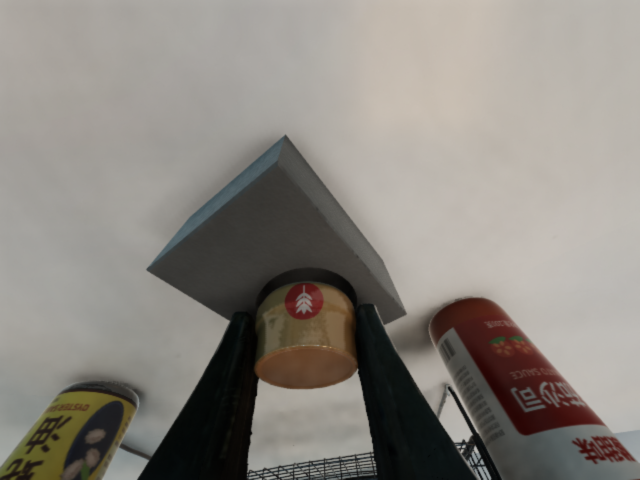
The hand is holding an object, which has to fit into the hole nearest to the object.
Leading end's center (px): (306, 311)
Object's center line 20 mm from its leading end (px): (306, 366)
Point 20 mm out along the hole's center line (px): (308, 354)
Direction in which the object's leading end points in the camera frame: [-0.05, -0.63, 0.77]
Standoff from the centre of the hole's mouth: 4 mm
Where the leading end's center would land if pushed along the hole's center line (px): (306, 303)
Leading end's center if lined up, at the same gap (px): (307, 314)
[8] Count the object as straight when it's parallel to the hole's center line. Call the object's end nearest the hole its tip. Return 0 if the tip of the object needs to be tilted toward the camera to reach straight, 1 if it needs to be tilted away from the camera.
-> 1
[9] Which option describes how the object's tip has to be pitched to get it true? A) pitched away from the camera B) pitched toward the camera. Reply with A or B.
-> A
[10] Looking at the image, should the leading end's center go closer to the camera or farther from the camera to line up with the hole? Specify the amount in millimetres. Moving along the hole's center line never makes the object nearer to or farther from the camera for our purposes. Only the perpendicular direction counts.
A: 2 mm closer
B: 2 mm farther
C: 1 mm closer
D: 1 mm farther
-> B
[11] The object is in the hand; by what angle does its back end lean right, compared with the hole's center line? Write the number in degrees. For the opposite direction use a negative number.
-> -1
